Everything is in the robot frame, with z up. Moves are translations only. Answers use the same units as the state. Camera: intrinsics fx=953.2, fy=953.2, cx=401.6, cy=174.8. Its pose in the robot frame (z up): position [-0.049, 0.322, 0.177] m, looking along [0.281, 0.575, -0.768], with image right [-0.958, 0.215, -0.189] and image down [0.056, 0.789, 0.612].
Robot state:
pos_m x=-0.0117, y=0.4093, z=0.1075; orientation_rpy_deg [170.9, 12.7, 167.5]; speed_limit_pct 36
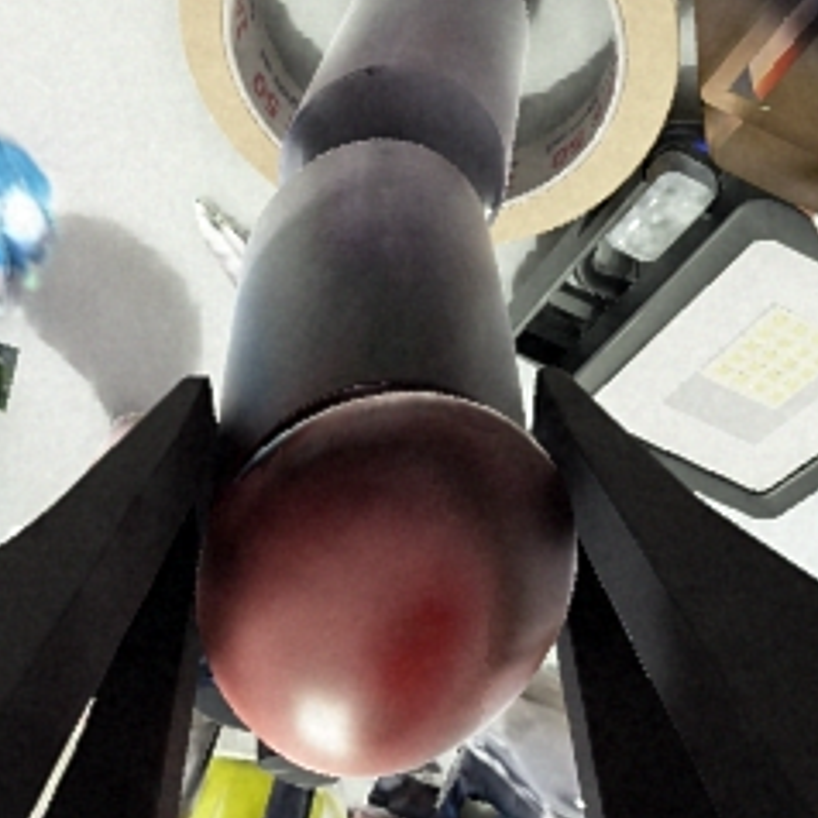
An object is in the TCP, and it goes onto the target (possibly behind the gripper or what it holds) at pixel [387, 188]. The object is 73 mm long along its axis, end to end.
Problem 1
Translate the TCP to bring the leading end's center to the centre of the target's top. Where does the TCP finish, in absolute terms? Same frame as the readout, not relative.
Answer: x=-0.0131, y=0.4041, z=0.0901
